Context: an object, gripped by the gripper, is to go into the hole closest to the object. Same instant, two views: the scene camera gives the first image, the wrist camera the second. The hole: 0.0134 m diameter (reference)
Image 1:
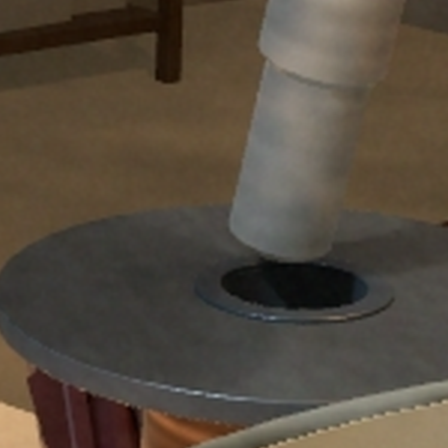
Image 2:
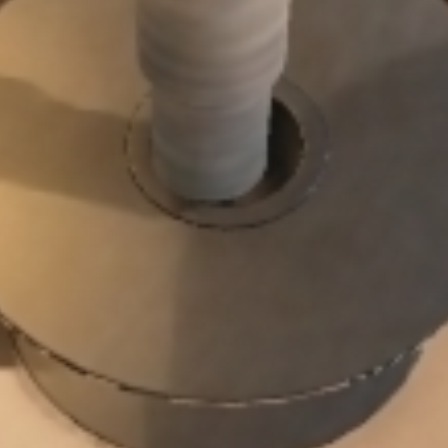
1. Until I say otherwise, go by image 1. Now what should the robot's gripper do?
Swing the object's top 9.6 deg left and 7.8 deg farther from the camera, pivoting on its leading end. Shift the object 1.8 mm right and 3.4 mm closer to the camera. Then guide it straight in.
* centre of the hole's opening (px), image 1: (294, 284)
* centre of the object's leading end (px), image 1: (278, 242)
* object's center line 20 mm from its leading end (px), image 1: (325, 47)
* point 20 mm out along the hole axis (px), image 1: (306, 75)
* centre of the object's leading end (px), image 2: (209, 165)
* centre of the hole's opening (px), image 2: (227, 143)
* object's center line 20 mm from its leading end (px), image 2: (211, 46)
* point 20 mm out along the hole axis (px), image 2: (230, 65)
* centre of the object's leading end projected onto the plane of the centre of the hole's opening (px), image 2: (209, 174)
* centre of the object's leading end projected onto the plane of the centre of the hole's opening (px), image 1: (276, 271)
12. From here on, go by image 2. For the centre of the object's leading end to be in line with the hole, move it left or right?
right
